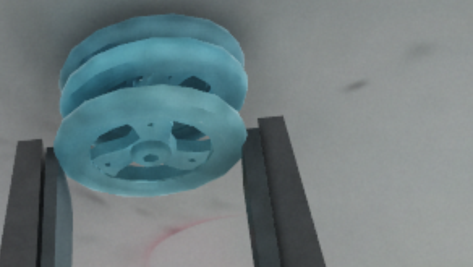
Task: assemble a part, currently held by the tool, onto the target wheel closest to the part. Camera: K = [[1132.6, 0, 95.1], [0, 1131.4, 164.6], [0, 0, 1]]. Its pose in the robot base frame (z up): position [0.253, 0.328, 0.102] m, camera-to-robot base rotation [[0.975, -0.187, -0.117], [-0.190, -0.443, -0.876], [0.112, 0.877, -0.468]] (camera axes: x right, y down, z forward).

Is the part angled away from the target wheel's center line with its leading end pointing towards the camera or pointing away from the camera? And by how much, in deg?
2 deg away
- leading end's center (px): (149,131)
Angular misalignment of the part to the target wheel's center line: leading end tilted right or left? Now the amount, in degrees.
4 deg right
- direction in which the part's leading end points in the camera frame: [-0.04, -0.87, 0.49]
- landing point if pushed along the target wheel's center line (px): (146,114)
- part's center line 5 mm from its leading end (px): (151,158)
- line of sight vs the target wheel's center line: 60 deg
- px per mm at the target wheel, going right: 6.2
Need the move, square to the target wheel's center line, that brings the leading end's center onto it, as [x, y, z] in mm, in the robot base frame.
[1.6, 0.4, 0.0]
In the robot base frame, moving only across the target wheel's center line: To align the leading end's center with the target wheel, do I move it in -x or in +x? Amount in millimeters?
1.6 mm +x
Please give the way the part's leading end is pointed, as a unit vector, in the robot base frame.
[0.07, -0.03, -1.00]
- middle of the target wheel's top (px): (155,111)
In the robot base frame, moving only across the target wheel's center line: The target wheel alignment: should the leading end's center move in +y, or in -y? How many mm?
0.4 mm +y
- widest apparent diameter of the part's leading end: 187 px
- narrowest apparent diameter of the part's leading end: 95 px
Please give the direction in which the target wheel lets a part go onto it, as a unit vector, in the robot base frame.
[0.00, 0.00, -1.00]
